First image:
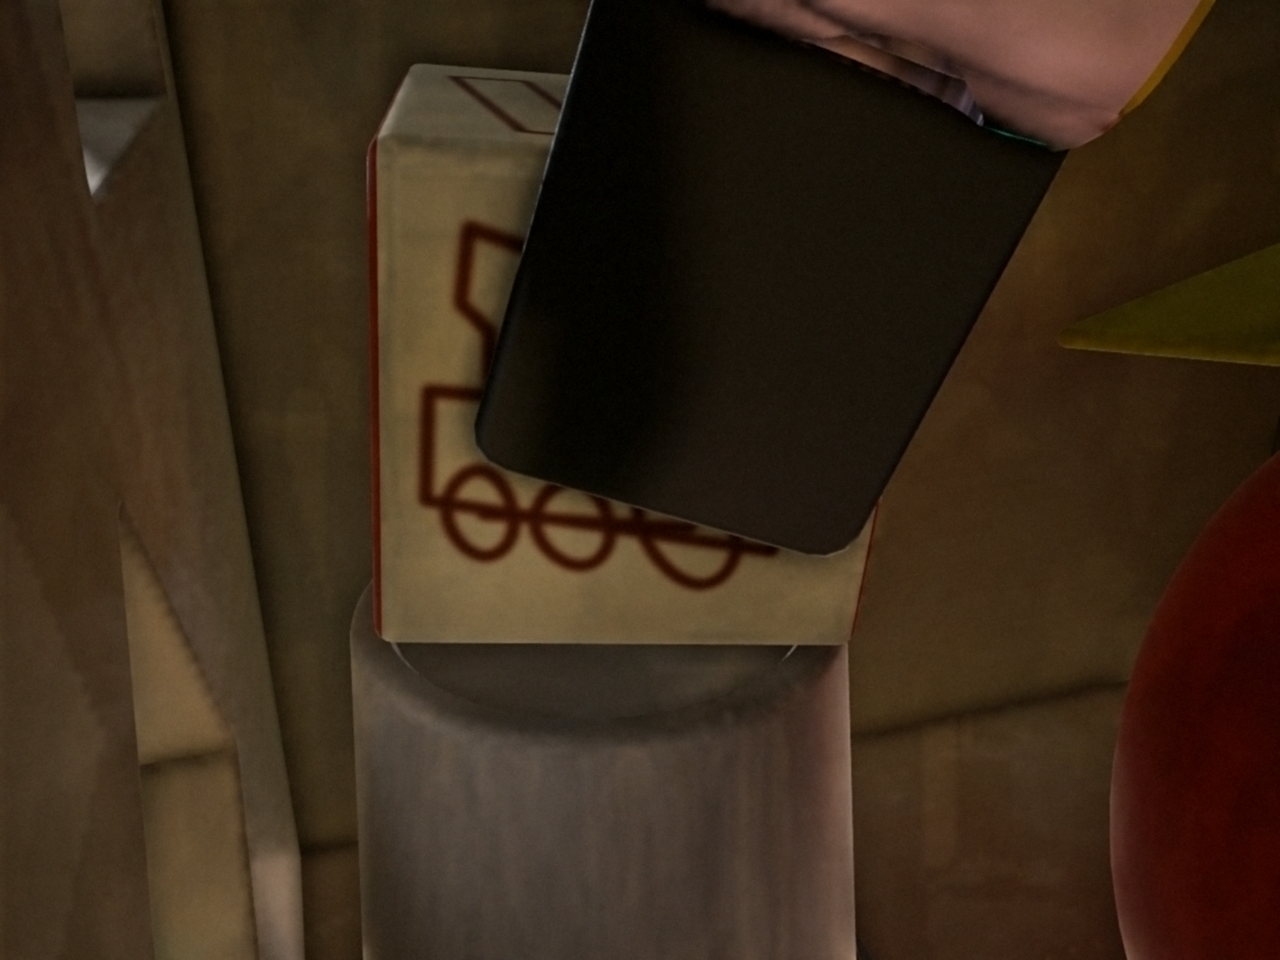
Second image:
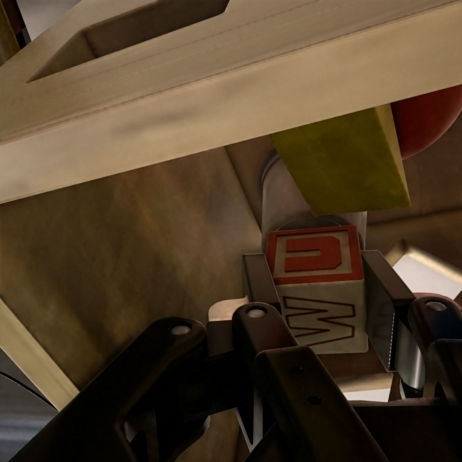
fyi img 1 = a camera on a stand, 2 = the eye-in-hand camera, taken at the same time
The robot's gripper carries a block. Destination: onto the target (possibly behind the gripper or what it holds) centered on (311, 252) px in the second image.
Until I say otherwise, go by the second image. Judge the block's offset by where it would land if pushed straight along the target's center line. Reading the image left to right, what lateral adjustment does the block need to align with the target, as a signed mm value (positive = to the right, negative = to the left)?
-1.5 mm
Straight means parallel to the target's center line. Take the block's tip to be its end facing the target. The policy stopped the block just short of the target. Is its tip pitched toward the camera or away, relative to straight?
Its tip is pitched away from the camera.
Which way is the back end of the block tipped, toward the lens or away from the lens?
Toward the lens
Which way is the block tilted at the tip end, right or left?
Left
